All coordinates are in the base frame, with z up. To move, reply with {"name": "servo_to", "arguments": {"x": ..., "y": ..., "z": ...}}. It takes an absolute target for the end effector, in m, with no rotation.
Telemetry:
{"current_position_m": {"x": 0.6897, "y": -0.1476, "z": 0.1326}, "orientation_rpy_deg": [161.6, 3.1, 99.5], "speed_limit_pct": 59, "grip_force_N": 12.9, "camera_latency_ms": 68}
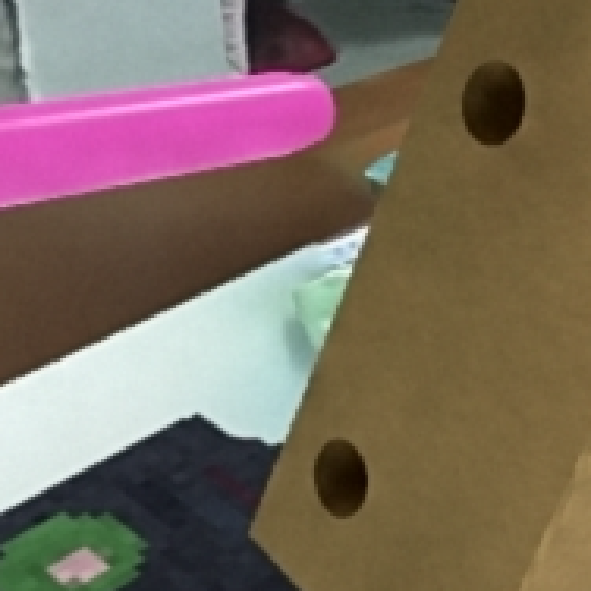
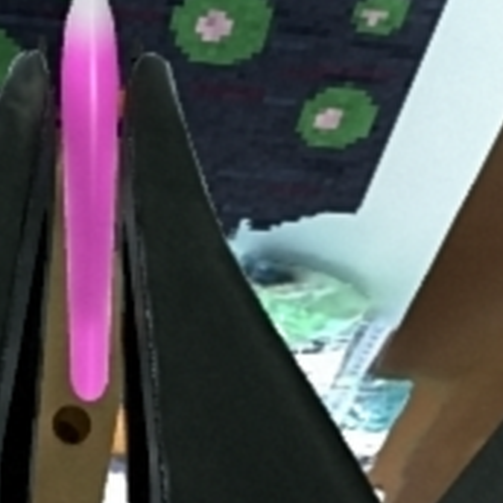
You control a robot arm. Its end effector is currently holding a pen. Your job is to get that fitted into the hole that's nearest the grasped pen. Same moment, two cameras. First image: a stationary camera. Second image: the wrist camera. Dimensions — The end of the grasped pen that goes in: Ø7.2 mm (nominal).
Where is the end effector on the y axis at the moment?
-0.1476 m
